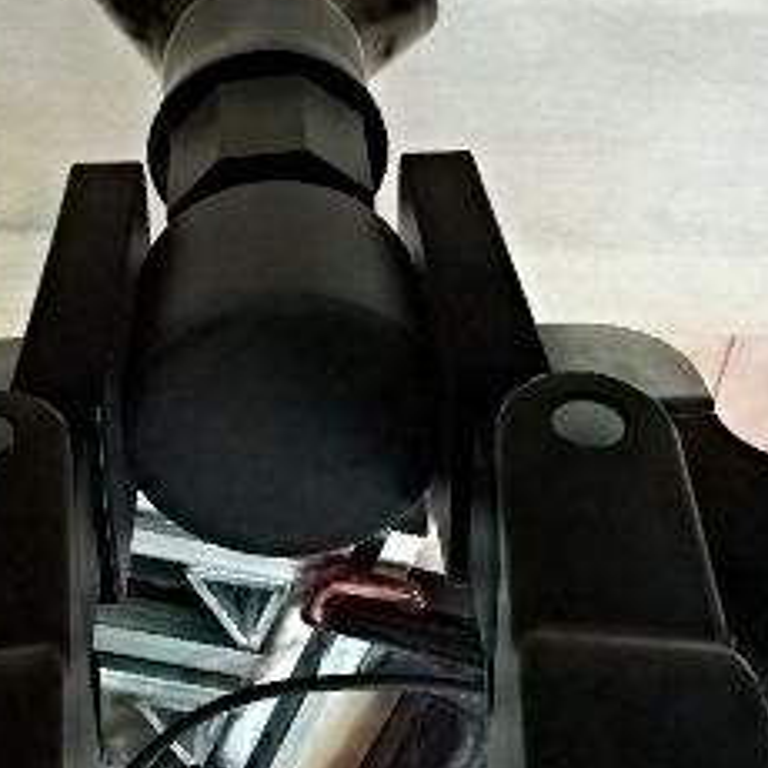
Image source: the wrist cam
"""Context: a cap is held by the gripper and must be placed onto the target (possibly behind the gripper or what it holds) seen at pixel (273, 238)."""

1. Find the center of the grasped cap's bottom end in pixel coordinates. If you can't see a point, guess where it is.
(278, 304)
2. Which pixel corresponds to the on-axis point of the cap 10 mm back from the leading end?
(281, 373)
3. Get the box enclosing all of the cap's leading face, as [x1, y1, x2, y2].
[134, 180, 420, 417]
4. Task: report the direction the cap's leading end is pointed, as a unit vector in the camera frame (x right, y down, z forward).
[-0.02, -0.44, 0.90]
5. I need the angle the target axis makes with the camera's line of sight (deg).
38
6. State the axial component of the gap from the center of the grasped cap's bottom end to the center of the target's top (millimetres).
10
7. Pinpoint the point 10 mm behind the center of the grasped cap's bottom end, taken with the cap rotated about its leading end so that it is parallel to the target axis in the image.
(282, 381)
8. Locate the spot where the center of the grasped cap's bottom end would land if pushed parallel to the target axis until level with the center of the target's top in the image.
(275, 237)
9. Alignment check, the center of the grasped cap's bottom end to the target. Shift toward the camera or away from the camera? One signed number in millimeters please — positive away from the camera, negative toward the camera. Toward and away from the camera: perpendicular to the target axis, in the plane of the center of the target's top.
0
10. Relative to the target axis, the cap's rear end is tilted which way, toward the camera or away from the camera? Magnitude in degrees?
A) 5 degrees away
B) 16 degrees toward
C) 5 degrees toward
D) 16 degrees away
C
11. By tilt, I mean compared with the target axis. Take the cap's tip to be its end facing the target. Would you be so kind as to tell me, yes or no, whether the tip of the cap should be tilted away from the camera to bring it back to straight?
No
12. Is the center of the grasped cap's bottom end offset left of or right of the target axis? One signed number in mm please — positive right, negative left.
0
